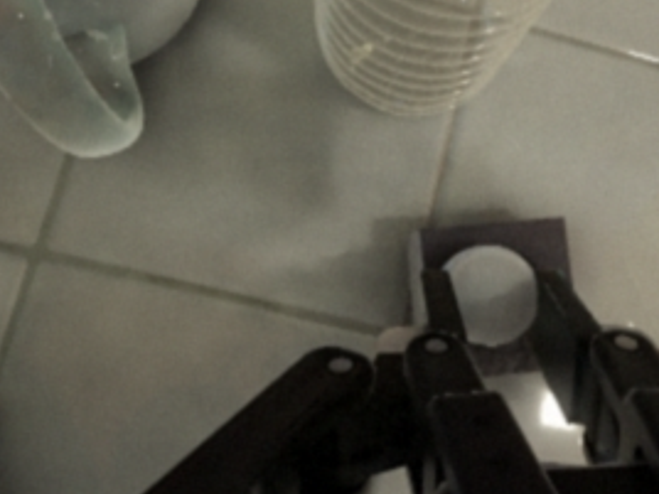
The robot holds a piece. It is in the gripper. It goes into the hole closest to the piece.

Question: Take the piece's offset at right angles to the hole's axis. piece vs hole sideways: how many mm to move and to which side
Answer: 5.0 mm, right
